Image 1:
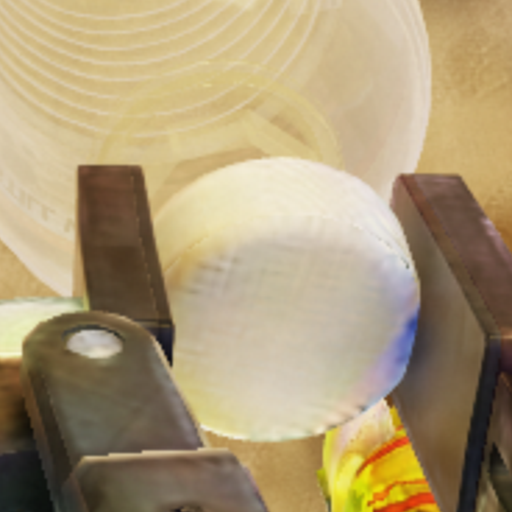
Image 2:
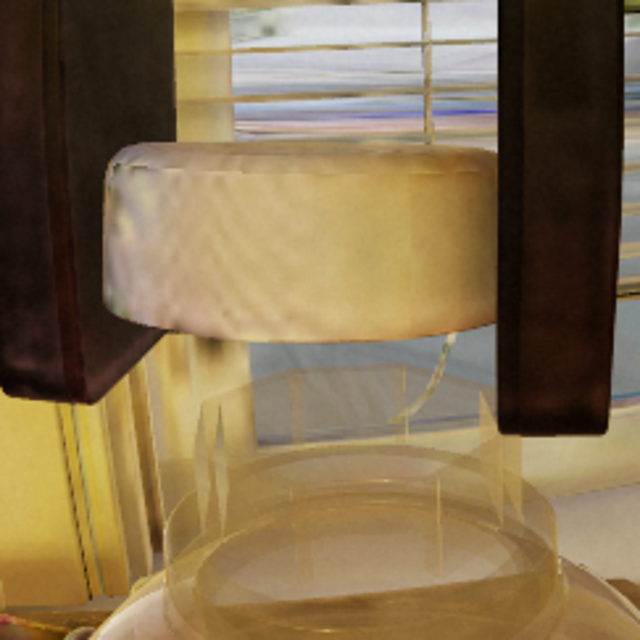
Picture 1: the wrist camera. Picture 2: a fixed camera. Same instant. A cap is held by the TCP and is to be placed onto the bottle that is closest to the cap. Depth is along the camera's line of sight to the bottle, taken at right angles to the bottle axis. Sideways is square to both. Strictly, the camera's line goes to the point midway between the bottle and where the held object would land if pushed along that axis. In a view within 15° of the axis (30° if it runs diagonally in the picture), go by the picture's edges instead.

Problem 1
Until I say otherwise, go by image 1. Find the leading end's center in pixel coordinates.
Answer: [266, 276]
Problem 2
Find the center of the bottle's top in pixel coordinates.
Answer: [229, 234]
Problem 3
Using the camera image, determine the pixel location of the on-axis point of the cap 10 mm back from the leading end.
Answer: [280, 334]
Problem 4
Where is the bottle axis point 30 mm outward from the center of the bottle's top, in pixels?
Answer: [273, 373]
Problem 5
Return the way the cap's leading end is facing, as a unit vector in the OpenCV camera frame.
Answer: [0.01, -0.56, 0.83]
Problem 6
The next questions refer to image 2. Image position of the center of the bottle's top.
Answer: [355, 419]
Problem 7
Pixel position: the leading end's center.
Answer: [312, 304]
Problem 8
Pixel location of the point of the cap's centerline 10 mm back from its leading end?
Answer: [311, 161]
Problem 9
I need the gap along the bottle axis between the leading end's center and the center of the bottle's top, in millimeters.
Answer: 8 mm
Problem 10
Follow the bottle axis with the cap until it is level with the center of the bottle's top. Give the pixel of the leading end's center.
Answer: [317, 412]
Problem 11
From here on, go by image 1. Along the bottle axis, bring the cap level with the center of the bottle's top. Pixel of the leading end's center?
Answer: [255, 242]
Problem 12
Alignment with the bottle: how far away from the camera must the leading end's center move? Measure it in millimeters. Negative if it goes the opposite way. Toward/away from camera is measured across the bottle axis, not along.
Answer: -2
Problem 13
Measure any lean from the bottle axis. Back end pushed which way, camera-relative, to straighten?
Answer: Toward the camera.
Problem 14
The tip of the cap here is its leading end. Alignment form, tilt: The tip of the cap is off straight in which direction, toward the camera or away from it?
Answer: The tip is off straight by 7.5° toward the camera.
